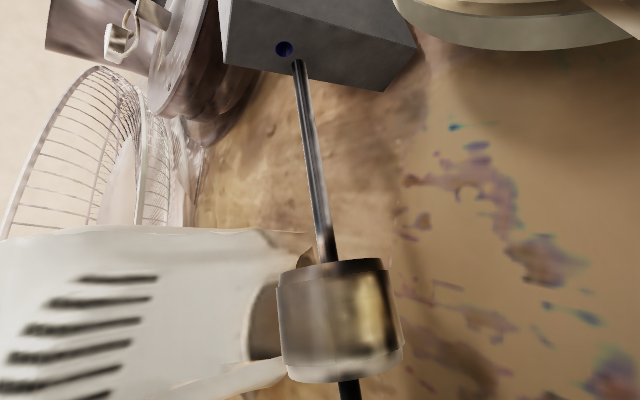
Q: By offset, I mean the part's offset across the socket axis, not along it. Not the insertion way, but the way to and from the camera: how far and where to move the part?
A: 4.2 mm closer to the camera
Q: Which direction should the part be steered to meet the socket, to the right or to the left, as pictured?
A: It should be steered to the left.
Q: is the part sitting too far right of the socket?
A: yes
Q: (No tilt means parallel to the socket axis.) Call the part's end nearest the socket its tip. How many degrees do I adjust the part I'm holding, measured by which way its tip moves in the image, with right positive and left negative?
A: -3.0°
